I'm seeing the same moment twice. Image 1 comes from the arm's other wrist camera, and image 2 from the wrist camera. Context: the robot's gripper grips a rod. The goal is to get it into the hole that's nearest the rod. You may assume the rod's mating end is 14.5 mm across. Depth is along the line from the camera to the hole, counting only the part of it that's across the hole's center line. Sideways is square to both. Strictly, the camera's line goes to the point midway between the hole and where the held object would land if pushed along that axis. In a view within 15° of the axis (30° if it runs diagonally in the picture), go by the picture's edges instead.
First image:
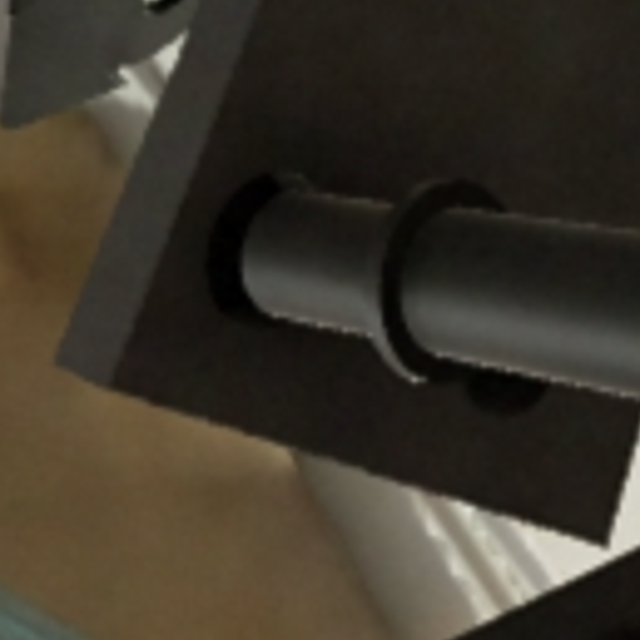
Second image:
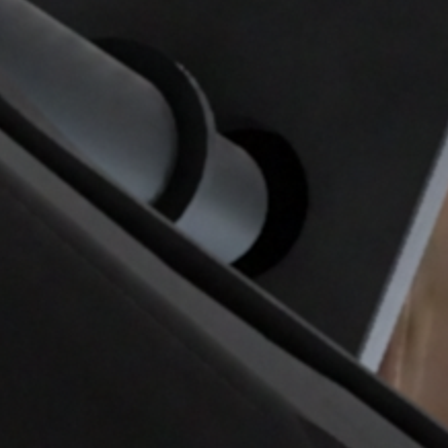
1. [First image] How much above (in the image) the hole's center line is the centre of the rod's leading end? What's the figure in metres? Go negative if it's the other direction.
+0.0004
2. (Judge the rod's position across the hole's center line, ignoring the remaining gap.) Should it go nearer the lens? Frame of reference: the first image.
No
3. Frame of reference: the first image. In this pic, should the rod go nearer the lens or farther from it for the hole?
Farther
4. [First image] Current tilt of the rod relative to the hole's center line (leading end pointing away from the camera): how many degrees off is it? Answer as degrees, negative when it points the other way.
-1
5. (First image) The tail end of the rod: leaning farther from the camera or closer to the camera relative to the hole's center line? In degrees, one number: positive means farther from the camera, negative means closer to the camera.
+1
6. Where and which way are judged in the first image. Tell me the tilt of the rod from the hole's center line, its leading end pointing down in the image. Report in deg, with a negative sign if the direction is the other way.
+5
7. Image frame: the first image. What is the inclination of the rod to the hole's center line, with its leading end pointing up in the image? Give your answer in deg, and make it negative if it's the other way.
-5
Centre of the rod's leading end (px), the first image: [289, 253]
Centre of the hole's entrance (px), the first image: [271, 250]
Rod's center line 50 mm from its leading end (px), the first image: [586, 303]
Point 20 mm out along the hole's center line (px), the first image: [366, 283]
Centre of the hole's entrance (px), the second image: [224, 198]
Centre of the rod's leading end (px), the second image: [203, 204]
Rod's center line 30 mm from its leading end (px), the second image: [97, 148]
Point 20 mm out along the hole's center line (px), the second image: [176, 174]
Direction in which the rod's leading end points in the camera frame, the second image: [0.29, 0.16, 0.94]
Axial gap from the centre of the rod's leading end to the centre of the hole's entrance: 0.0058 m
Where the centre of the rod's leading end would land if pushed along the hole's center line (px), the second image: [216, 210]
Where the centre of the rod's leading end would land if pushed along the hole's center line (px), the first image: [263, 243]
